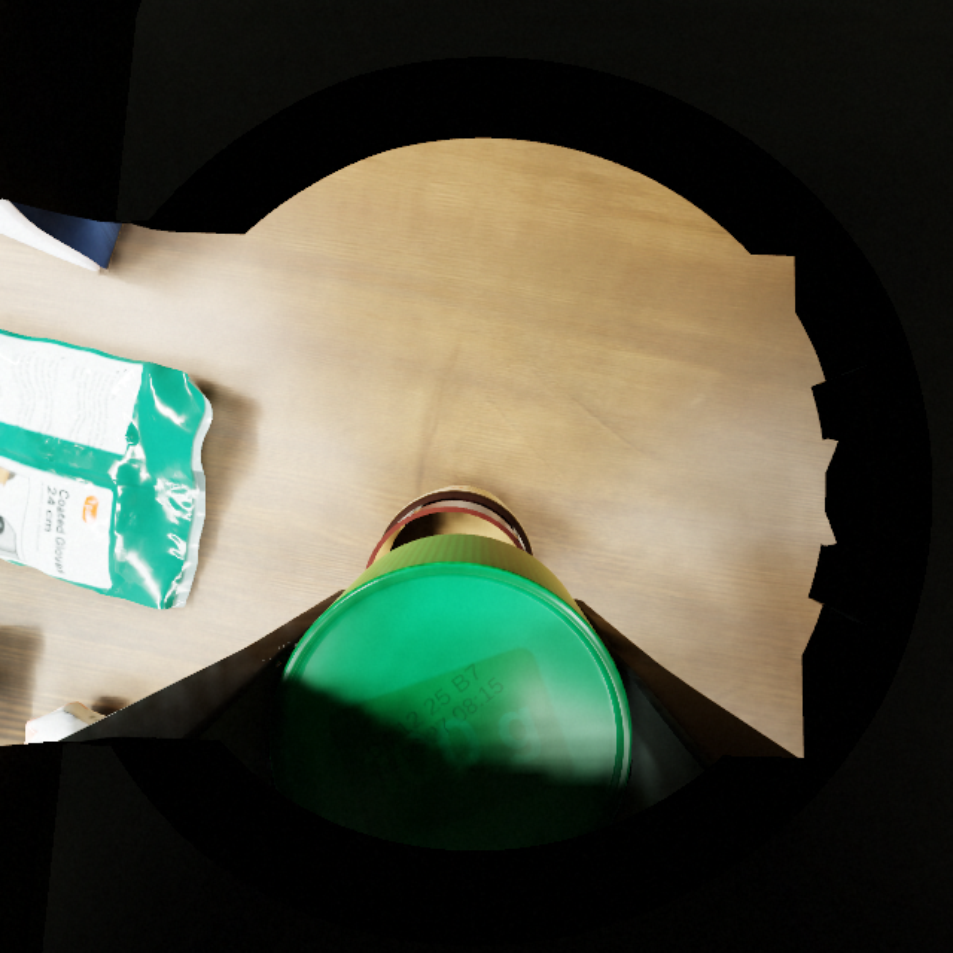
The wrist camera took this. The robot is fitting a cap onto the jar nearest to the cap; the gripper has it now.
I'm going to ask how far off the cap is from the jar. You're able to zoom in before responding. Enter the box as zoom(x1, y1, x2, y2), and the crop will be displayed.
zoom(280, 430, 690, 840)
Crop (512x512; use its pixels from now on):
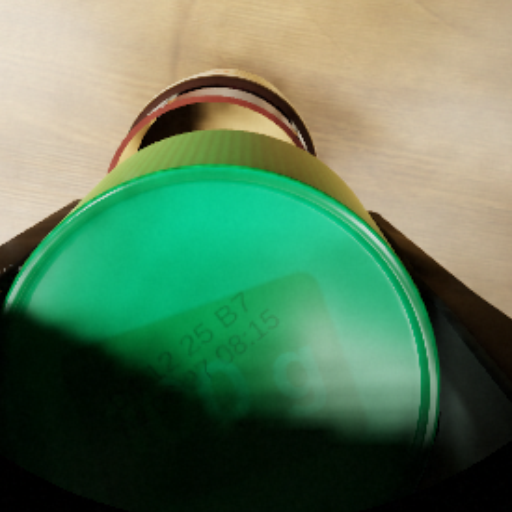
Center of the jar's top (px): (211, 204)
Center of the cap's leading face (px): (222, 292)
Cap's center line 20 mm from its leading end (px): (215, 370)
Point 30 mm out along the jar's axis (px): (197, 262)
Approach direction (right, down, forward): [0.01, -0.02, 1.00]
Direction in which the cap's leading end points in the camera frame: [0.00, -0.03, 1.00]
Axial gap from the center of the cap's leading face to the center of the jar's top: 27 mm
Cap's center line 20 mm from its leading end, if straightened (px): (214, 369)
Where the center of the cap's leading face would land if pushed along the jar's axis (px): (228, 233)
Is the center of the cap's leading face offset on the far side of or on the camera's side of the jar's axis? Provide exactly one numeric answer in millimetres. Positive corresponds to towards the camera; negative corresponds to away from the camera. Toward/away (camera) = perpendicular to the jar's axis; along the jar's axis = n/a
-7
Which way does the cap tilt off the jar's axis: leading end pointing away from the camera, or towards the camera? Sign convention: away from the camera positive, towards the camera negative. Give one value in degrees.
0
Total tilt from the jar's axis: 1°
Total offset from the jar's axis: 9 mm
